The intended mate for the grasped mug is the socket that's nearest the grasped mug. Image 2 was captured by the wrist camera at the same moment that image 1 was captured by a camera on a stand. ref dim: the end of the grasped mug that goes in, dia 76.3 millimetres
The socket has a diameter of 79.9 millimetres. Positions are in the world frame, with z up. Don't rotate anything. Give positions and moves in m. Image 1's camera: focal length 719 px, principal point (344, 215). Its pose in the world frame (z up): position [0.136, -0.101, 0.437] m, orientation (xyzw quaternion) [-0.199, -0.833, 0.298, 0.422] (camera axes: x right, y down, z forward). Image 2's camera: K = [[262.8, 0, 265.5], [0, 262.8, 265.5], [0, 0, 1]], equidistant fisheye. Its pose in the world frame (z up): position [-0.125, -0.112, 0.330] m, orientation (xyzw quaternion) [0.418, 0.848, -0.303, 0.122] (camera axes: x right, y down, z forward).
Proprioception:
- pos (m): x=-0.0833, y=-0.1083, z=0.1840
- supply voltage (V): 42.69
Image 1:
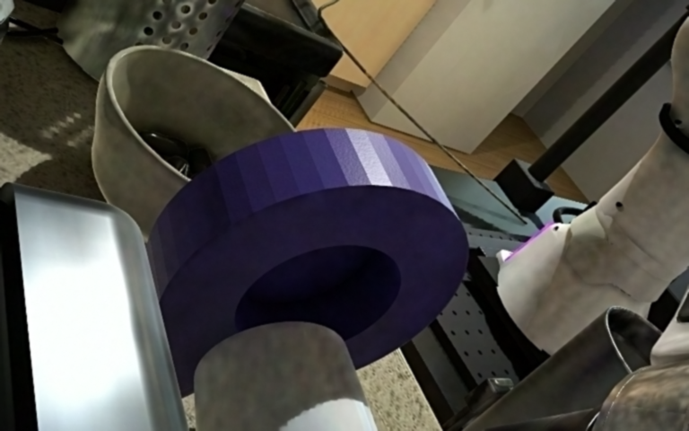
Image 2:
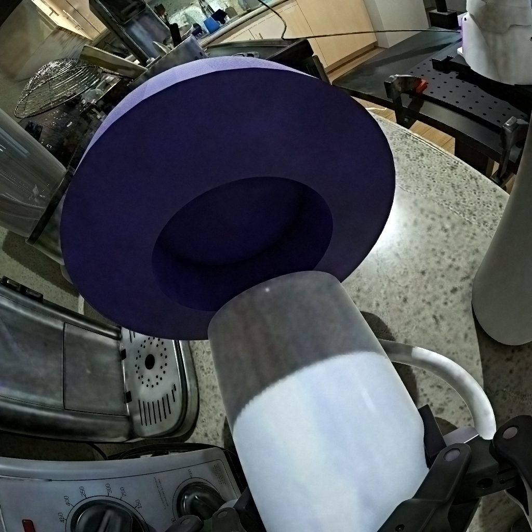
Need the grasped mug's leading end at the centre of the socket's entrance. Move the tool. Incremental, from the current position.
x=-0.0113, y=-0.0048, z=0.0339

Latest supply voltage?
42.69 V
